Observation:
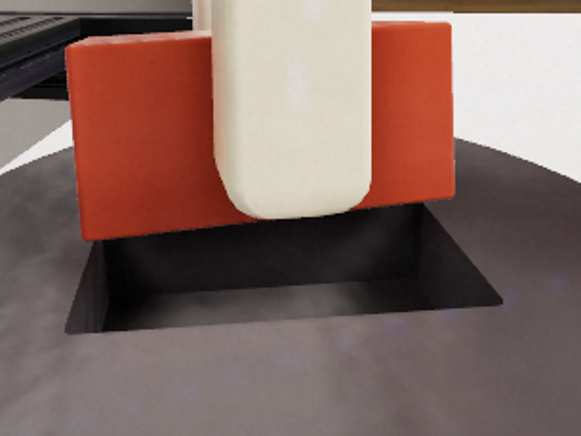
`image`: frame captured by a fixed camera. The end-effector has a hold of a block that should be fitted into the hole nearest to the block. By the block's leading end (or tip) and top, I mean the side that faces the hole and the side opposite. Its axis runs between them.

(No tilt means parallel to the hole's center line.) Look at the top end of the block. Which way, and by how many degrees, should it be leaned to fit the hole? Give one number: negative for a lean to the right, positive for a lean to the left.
-2°

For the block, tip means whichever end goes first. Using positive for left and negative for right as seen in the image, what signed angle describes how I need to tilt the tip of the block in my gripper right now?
2°

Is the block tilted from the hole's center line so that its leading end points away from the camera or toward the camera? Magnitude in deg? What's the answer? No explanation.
Toward, 9°

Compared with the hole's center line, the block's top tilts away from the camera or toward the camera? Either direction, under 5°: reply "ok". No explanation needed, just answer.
Away

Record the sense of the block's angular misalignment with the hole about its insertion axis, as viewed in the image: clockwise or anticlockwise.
anticlockwise

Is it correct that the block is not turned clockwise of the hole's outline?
Yes

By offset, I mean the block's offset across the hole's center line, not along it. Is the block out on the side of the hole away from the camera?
Yes

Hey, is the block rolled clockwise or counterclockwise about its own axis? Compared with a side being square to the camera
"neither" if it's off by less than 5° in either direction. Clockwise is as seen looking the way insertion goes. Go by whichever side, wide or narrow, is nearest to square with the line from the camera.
Counterclockwise

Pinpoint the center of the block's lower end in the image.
(260, 190)

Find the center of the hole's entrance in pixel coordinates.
(274, 255)

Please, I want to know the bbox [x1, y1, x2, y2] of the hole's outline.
[60, 199, 506, 335]

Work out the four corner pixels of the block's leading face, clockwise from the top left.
(97, 183), (382, 154), (457, 199), (78, 244)

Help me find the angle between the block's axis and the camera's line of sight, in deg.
70°

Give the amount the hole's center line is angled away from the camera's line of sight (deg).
55°

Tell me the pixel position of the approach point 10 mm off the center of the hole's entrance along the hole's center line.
(273, 199)

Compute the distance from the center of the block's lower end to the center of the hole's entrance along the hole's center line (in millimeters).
5.6 mm

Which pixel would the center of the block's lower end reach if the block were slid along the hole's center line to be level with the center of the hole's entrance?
(260, 218)
